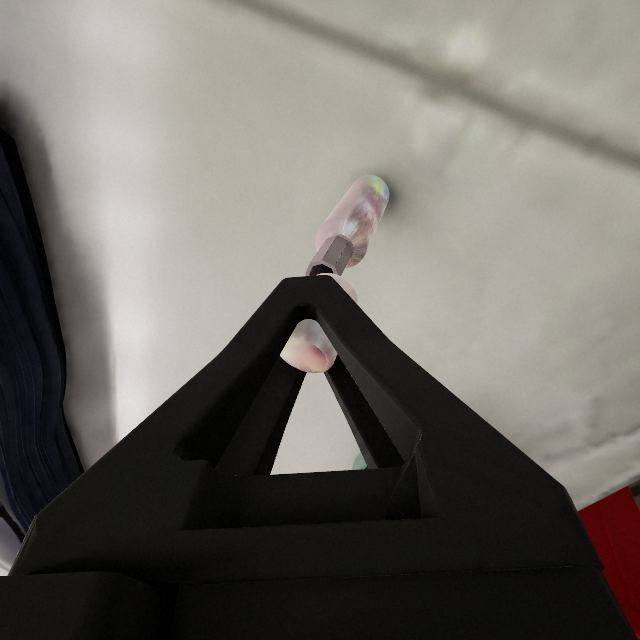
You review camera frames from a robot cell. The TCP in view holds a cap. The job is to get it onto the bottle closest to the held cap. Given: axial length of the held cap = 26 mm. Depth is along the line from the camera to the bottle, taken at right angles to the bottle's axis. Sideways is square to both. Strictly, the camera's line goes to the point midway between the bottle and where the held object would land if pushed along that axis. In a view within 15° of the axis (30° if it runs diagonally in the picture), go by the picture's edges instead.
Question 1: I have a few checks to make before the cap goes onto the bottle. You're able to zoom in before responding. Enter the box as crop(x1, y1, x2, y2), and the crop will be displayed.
crop(240, 200, 430, 390)
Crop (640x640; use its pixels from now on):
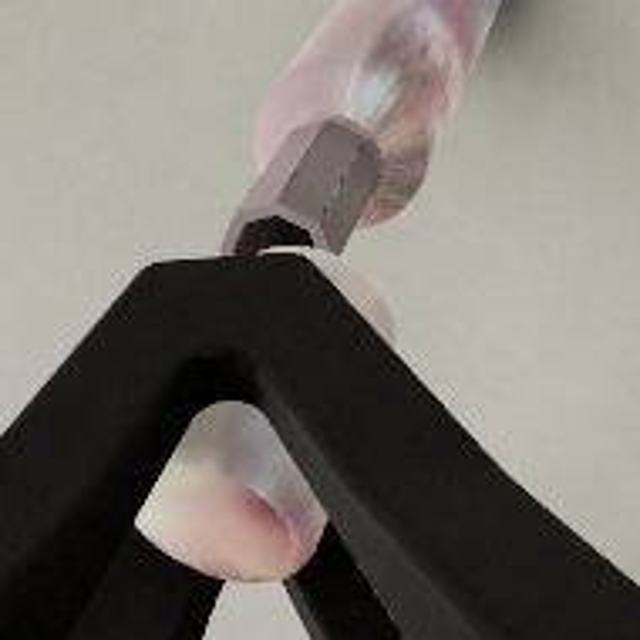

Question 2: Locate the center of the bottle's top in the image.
(276, 256)

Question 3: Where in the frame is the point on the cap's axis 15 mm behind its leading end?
(258, 426)

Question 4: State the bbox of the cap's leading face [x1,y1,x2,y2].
[229, 240, 400, 378]

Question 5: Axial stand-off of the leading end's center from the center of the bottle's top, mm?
17 mm

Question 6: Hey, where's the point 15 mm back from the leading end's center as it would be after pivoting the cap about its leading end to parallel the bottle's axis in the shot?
(268, 403)

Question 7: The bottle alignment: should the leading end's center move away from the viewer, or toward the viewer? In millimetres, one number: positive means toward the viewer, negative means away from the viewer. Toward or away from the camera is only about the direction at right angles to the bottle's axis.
-7

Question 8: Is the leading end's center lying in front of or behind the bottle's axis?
in front

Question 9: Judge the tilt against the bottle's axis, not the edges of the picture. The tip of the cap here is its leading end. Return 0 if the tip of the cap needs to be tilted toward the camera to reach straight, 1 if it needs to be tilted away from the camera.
1

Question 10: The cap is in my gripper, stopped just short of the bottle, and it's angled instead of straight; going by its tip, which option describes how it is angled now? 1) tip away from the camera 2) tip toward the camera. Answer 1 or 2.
2

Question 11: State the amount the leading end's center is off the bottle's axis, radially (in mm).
9
